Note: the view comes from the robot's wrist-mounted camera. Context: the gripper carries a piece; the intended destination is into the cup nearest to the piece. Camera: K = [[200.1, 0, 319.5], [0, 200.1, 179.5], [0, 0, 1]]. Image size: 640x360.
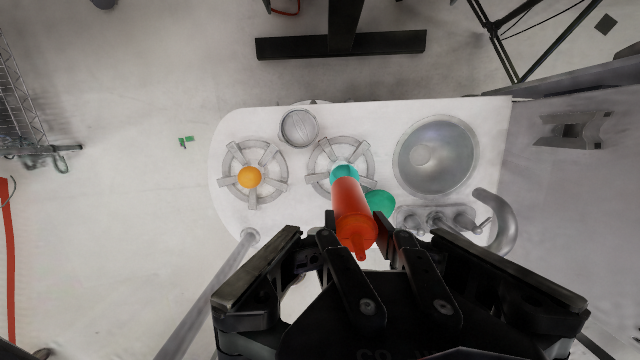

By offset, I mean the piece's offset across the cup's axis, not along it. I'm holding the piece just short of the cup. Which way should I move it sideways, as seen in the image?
Right.

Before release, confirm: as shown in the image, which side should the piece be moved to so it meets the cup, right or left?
Right

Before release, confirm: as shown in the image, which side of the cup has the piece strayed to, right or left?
Left

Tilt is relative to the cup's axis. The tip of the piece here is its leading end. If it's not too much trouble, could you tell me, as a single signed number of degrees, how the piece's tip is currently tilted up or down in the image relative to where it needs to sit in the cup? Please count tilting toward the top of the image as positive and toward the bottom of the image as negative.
+6°

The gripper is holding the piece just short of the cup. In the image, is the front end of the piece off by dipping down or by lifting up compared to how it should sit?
up

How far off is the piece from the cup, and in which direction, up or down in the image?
8 mm up
